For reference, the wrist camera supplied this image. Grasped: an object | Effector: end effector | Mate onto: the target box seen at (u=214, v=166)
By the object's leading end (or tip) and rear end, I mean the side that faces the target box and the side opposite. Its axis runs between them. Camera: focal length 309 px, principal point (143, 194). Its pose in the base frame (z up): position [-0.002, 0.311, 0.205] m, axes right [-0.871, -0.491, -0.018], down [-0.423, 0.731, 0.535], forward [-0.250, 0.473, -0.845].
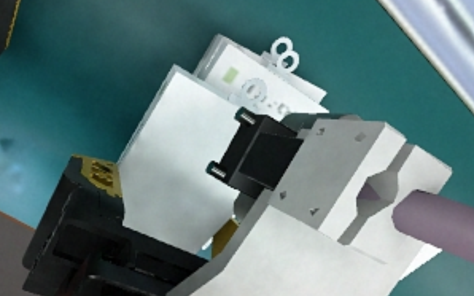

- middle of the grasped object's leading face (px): (170, 189)
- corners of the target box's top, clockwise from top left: (228, 41), (331, 111), (204, 250), (119, 211)
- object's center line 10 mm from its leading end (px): (171, 199)
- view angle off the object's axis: 37°
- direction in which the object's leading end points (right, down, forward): [0.00, -0.61, 0.79]
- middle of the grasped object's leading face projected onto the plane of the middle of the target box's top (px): (169, 173)

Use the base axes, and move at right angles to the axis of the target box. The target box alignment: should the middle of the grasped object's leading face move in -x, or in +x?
-x

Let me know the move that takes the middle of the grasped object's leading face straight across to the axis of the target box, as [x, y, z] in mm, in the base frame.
[-24.0, -20.2, 0.0]

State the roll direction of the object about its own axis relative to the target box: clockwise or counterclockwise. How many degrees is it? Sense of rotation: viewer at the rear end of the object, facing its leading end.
counterclockwise, 1°

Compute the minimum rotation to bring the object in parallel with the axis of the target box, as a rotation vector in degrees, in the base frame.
[4, 3, 0]

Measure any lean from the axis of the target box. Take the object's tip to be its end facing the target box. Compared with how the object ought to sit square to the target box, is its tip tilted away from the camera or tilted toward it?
Toward it

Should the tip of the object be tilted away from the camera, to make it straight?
Yes

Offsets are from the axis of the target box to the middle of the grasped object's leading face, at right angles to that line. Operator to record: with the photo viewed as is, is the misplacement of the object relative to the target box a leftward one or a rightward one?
Leftward

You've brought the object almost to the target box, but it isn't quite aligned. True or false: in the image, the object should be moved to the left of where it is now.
False

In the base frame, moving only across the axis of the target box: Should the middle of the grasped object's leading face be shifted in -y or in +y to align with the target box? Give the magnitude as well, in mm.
-y, 20 mm
